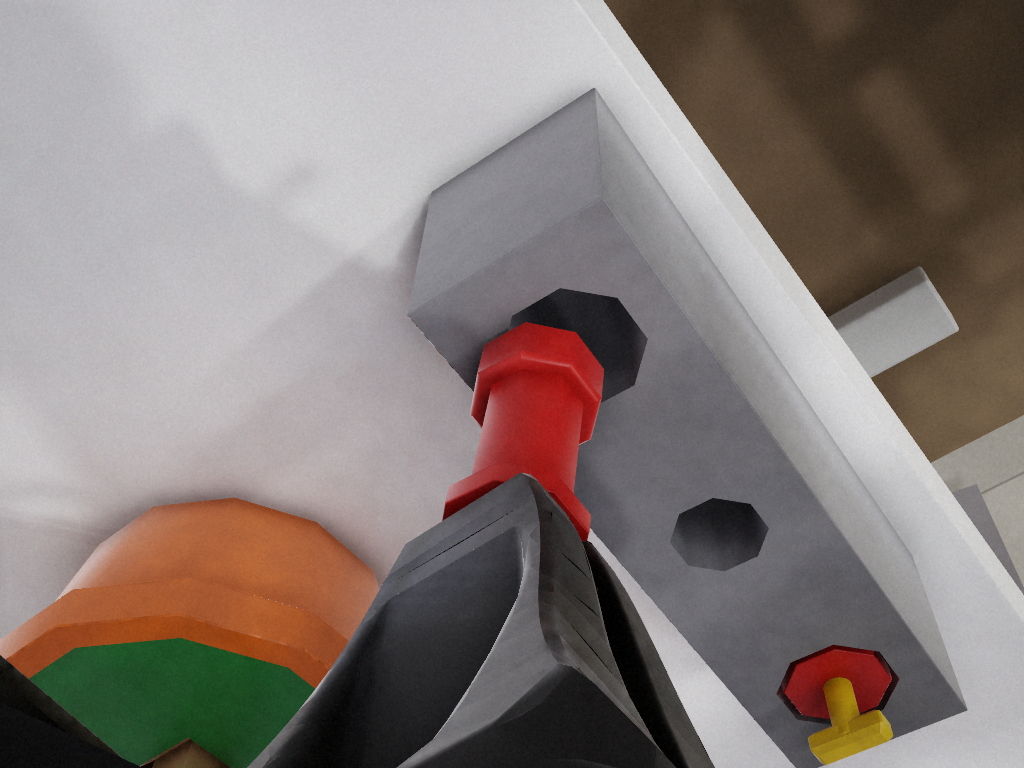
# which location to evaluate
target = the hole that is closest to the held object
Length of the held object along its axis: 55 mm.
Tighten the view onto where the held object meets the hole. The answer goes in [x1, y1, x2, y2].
[380, 150, 770, 540]
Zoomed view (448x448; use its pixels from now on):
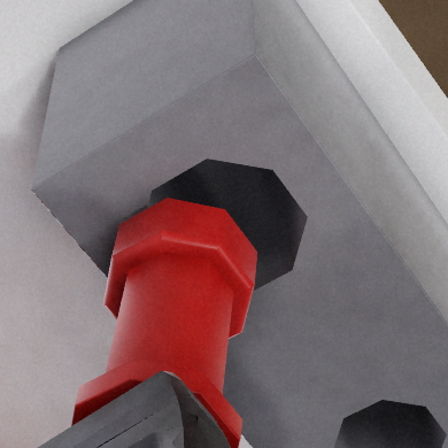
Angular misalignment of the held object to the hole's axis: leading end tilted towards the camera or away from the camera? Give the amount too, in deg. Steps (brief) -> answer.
If it were straight, the held object would be seen about 34° from end-on
It's seen about 34° from end-on
Its tail end leans 34 - 34 = 0°
So: 0°
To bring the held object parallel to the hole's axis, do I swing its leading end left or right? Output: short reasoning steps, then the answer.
Leading end at (184, 257)
20 mm back along its center line: (169, 344)
If it were straight, that would be at (182, 346)
The difference has a component of 13.0 px left
At about 7.96 px/mm, that's 13.0 / 7.96 = 1.6 mm
Its tail end leans asin(1.6 / 20) = 5° that way, so its leading end points right
So: left
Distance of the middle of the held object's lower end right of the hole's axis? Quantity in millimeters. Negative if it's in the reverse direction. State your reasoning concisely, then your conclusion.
Leading end at (184, 257), hole at (223, 231)
Gap along the axis ≈ 1.3 mm
Pushed straight in, it lands at (184, 252)
Its miss has a component of 39.0 px left
Scale that way ≈ 7.28 px/mm
Offset = 39.0 / 7.28 = 5.4 mm
So: -5.4
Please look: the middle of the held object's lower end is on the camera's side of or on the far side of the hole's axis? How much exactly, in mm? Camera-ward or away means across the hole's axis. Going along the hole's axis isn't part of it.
3.5 mm to the far side
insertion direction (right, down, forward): [0.03, -0.57, 0.82]
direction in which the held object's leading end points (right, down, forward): [0.11, -0.55, 0.83]
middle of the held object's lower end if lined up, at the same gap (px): (223, 236)
